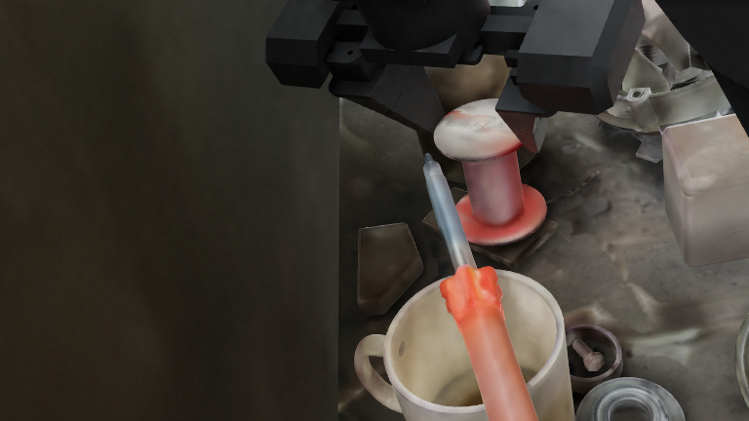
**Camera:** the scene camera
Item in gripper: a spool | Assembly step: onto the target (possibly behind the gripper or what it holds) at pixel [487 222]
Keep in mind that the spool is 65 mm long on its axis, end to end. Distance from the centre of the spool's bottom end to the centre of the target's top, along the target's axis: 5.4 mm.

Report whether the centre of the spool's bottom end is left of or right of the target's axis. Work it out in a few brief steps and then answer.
Lower end at [499, 214], target at [487, 222]
Gap along the axis ≈ 5.4 mm
Pushed straight on, it lands at [500, 220]
Its miss has a component of 13.2 px right
Scale that way ≈ 1.66 px/mm
Offset = 13.2 / 1.66 = 8.0 mm
Answer: right

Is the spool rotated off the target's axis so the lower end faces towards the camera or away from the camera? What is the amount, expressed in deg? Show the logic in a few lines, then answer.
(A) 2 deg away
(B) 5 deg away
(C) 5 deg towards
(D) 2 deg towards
If it were straight, the spool would be seen about 44° from end-on
It's seen about 49° from end-on
Its top leans 49 - 44 = 5° away from the camera, so its lower end points towards the camera
Answer: C

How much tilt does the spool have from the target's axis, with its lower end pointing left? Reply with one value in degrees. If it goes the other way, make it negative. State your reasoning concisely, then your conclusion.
Lower end at [499, 214]
50 mm back along its center line: [486, 149]
If it were straight, that would be at [485, 153]
The difference has a component of 1.6 px right
At about 1.79 px/mm, that's 1.6 / 1.79 = 0.9 mm
Its top leans asin(0.9 / 50) = 1° that way, so its lower end points left
Answer: +1
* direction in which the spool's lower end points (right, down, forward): [0.24, 0.74, 0.63]
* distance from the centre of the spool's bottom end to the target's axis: 7.9 mm
